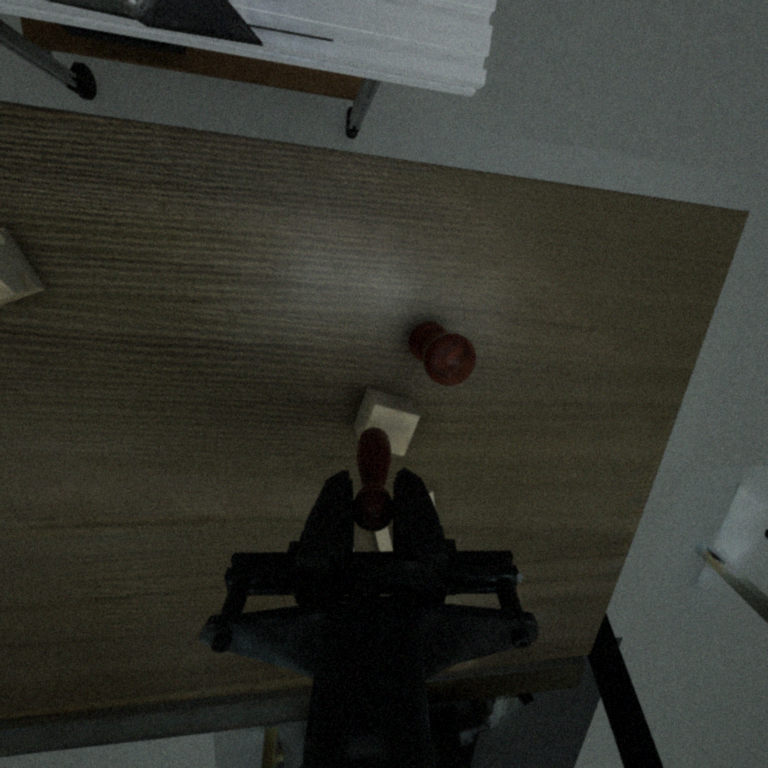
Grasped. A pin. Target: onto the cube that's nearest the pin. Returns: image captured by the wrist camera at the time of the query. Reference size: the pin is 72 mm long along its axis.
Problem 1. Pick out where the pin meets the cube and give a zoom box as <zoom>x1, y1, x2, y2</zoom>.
<zoom>290, 360, 470, 540</zoom>
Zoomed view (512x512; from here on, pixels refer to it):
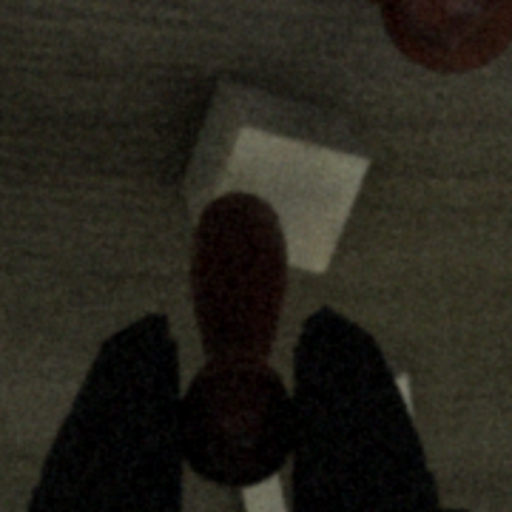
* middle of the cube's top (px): (284, 203)
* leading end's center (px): (239, 228)
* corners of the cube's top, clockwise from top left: (241, 125), (372, 160), (325, 276), (196, 246)
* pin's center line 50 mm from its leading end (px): (237, 371)
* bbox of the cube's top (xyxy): [196, 125, 372, 276]
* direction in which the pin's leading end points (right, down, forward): [-0.02, -0.33, 0.94]
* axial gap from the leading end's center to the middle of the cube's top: 9.4 mm
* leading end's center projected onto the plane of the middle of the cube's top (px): (232, 207)
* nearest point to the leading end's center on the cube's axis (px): (293, 223)

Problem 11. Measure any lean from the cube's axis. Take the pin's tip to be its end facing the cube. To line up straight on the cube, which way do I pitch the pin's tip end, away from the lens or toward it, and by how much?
Toward the lens, 3°

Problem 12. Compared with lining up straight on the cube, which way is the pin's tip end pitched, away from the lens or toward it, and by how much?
Away from the lens, 3°

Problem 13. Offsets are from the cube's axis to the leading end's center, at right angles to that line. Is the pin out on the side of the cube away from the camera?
No

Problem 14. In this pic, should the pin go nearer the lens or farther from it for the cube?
Farther
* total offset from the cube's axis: 11.2 mm
